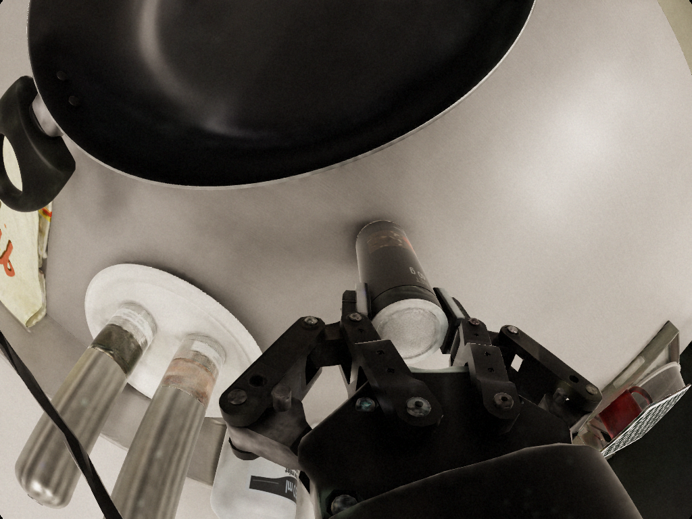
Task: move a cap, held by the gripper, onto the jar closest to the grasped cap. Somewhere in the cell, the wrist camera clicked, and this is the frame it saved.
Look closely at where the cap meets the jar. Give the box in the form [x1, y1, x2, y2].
[330, 250, 480, 400]
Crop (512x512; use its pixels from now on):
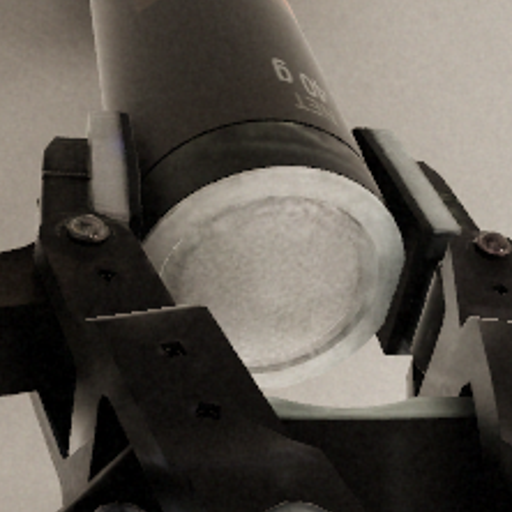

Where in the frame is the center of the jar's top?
(250, 229)

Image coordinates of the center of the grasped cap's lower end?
(252, 237)

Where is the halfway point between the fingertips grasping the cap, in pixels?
(229, 167)

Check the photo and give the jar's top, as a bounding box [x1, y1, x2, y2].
[120, 119, 376, 323]

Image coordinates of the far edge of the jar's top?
(275, 317)

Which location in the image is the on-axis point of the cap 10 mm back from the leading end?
(264, 278)

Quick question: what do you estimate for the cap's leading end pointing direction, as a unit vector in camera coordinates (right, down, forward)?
[-0.01, -0.41, 0.91]

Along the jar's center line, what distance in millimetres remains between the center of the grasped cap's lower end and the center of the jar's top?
2.2 mm

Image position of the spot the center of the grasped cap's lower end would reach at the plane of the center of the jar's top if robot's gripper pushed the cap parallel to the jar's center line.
(249, 228)

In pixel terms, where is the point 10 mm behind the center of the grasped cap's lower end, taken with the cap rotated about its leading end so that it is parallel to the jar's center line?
(264, 282)

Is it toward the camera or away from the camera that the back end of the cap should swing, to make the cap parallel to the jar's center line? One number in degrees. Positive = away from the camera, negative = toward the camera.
+4
